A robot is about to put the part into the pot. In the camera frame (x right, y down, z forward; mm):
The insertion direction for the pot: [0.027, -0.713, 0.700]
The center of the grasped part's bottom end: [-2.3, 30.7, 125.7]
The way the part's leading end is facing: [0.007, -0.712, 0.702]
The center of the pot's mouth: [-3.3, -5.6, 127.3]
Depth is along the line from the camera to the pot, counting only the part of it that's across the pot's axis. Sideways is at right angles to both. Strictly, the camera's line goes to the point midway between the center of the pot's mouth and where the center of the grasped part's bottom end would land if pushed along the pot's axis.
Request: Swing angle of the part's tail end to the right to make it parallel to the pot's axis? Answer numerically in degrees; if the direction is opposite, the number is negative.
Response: -1

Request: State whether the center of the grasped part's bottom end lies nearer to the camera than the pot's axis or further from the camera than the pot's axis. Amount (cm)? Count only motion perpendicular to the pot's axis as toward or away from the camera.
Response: Further, 2.4 cm

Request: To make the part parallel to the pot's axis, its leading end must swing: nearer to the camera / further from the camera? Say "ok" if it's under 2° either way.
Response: ok

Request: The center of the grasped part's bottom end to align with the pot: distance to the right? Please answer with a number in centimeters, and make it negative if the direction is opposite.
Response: -0.3
